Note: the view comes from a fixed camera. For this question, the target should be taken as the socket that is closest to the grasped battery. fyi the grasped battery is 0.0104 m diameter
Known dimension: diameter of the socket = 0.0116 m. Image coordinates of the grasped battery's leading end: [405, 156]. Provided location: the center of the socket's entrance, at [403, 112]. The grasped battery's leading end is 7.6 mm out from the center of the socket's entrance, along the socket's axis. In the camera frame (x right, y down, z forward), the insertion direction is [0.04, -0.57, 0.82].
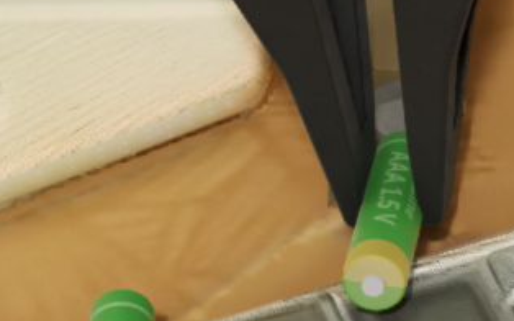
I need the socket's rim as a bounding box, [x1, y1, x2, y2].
[369, 85, 437, 139]
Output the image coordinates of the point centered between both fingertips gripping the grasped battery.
[399, 214]
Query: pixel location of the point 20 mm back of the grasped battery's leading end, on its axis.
[391, 212]
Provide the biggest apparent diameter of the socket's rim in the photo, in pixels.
68
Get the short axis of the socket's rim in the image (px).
53
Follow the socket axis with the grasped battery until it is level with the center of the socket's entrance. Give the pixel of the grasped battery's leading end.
[405, 129]
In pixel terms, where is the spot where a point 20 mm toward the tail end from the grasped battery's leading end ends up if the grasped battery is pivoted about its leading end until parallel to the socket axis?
[406, 230]
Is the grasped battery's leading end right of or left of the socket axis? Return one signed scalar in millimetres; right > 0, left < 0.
0.3
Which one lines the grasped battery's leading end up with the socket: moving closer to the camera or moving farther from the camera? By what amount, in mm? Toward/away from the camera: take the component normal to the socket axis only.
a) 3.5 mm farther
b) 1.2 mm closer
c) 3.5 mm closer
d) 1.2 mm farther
c
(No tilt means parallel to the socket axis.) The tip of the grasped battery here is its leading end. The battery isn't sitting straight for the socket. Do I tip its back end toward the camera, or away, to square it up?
Away
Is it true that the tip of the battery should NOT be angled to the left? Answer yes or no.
no
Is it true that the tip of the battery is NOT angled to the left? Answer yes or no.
yes
